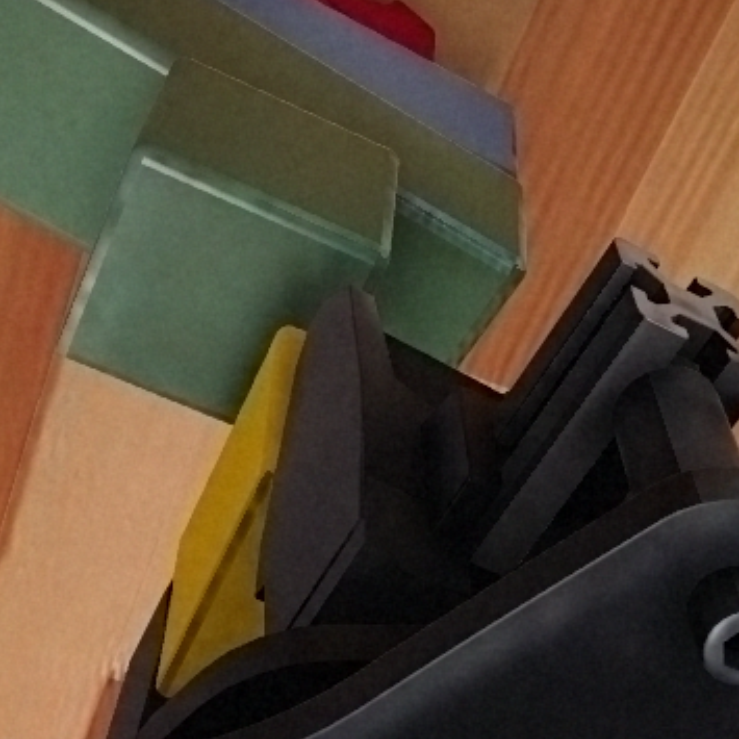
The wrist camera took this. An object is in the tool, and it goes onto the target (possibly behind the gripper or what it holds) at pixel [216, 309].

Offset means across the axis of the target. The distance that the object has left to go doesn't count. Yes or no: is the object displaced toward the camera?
No

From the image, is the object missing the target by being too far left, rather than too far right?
No

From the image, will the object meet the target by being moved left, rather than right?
Yes

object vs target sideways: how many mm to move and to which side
18.7 mm, left

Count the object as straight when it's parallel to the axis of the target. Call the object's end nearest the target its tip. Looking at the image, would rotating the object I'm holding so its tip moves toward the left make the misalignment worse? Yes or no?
Yes

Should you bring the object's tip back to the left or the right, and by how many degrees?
The right, 3°

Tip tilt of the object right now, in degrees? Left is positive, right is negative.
+3°
